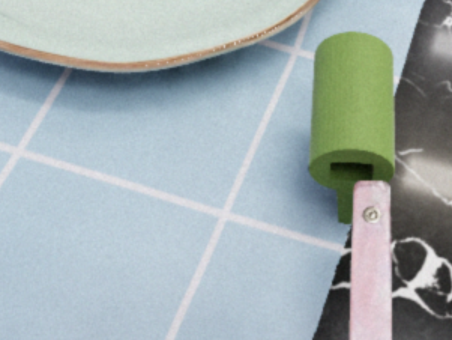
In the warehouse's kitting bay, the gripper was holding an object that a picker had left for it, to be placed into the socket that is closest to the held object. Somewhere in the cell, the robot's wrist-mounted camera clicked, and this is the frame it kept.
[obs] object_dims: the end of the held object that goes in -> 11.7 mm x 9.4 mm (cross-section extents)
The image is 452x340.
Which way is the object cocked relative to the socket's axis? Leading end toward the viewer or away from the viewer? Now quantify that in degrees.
0 degrees

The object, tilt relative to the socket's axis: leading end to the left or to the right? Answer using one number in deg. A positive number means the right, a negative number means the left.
0

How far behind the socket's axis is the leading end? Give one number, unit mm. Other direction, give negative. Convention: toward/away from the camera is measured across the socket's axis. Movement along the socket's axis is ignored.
-3.6

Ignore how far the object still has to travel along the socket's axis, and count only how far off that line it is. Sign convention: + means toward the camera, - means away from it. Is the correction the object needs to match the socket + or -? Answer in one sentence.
The correction is -.

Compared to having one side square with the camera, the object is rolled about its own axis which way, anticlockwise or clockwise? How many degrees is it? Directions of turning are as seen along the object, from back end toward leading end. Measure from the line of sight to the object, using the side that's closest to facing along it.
2 degrees clockwise

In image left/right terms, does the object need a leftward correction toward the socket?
Yes

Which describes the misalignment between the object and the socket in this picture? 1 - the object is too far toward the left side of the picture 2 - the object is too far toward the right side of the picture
2
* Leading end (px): [371, 185]
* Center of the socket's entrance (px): [351, 171]
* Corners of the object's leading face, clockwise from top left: [354, 178], [389, 179], [387, 192], [354, 191]
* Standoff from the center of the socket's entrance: 7.0 mm
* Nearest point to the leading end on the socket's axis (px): [351, 190]
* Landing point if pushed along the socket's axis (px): [371, 166]
